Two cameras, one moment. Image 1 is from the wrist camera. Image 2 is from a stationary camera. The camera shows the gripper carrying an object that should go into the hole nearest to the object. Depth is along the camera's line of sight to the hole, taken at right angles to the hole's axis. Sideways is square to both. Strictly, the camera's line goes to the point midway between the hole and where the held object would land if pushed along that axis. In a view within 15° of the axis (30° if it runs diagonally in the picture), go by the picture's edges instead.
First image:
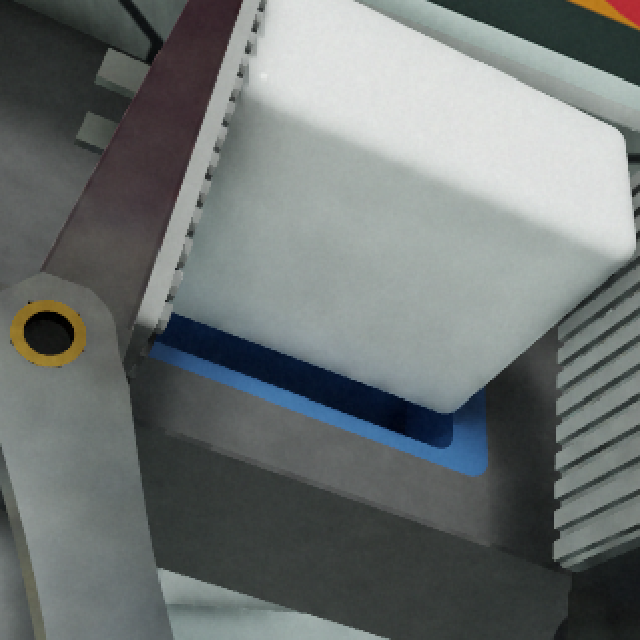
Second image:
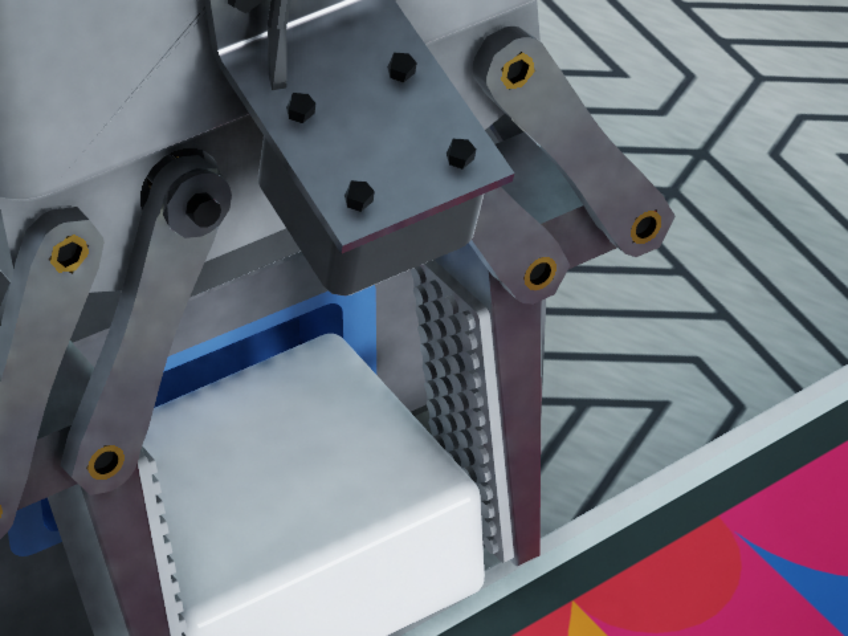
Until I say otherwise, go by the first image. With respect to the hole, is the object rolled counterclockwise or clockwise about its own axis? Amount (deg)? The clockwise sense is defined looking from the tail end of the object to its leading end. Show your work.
Across its leading end, its midline runs from [152, 245] to [452, 362]
Matched to the hole, that would run from [152, 244] to [452, 362]
So it's rolled about 0°
Final answer: 0°

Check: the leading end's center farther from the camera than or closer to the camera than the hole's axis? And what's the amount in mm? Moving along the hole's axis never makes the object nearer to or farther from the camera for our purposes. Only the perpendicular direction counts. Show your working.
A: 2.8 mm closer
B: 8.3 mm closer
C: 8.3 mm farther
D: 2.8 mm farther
The first image: leading end at [308, 306], hole at [300, 326]
The second image: leading end at [199, 437], hole at [194, 417]
Let g be the gap along the axis, d the offset away from the first image's camera, and s the offset to the right in the first image
s ≈ -0.8 mm
In the first image it looks 3.6 mm out along the axis: 0.72 g + 0.7 d = 3.6
In the second image it looks -1.2 mm across the axis (right is positive): -0.65 d - 0.76 s = -1.2
Solving: g = 2.3 mm, d = 2.8 mm
Final answer: D

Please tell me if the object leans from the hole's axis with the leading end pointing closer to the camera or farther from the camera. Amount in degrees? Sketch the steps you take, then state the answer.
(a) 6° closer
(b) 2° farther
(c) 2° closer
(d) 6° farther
Leading end at [308, 306]
50 mm back along its center line: [459, 106]
If it were straight, that would be at [465, 87]
The difference has a component of 17.1 px closer to the camera
At about 3.51 px/mm, that's 17.1 / 3.51 = 4.9 mm
Its tail end leans asin(4.9 / 50) = 6° that way, so its leading end points farther from the camera
Final answer: d

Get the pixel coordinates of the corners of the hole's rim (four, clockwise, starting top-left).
[151, 201], [452, 327], [453, 453], [109, 324]

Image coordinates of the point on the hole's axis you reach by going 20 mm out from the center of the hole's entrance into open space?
[353, 251]

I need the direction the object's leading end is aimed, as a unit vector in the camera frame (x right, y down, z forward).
[-0.42, 0.54, 0.73]

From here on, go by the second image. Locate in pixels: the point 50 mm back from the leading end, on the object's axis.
[340, 607]

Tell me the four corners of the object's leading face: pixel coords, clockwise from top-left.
[46, 448], [333, 324], [343, 426], [65, 550]

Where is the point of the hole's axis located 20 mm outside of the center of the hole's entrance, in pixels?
[247, 490]

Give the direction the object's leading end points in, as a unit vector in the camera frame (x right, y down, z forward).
[-0.52, -0.54, 0.66]

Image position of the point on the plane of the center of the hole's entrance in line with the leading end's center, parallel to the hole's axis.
[193, 428]

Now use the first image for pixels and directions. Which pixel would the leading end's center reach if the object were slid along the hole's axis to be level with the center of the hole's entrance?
[302, 314]

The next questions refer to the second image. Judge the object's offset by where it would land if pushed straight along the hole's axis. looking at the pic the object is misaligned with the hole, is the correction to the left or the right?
to the right
